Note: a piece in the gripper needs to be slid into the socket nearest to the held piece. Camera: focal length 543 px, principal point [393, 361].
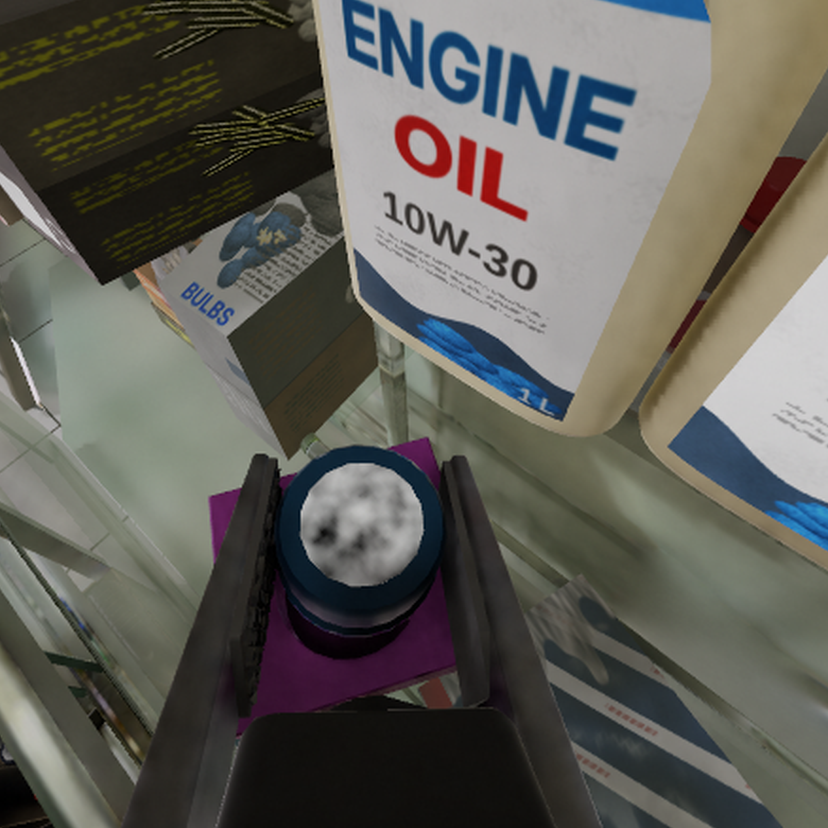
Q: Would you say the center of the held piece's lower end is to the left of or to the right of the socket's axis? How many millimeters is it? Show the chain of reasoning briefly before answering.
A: Lower end at [358, 549], socket at [348, 575]
Gap along the axis ≈ 23.1 mm
Pushed straight in, it lands at [366, 570]
Its miss has a component of 17.6 px to the right
Scale that way ≈ 3.34 px/mm
Offset = 17.6 / 3.34 = 5.3 mm
=> Right, 5.3 mm

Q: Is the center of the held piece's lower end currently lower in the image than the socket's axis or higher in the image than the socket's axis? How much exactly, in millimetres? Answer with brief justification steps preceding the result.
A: Lower end at [358, 549], socket at [348, 575]
Gap along the axis ≈ 23.1 mm
Pushed straight in, it lands at [366, 570]
Its miss has a component of 4.4 px toward the top of the picture
Scale that way ≈ 3.51 px/mm
Offset = 4.4 / 3.51 = 1.3 mm
=> Higher, 1.3 mm

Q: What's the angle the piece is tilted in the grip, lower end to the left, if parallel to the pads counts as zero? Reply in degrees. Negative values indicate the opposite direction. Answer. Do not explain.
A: 1

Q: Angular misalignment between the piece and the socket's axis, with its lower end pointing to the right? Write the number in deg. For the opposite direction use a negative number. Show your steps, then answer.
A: Lower end at [358, 549]
20 mm back along its center line: [361, 527]
If it were straight, that would be at [350, 525]
The difference has a component of 11.4 px to the right
At about 4.28 px/mm, that's 11.4 / 4.28 = 2.7 mm
Its top leans asin(2.7 / 20) = 8° that way, so its lower end points to the left
=> -8

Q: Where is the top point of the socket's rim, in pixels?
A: [351, 503]

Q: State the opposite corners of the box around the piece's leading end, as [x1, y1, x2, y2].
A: [277, 473, 437, 637]

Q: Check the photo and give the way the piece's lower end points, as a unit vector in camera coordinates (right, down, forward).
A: [-0.09, 0.54, 0.83]
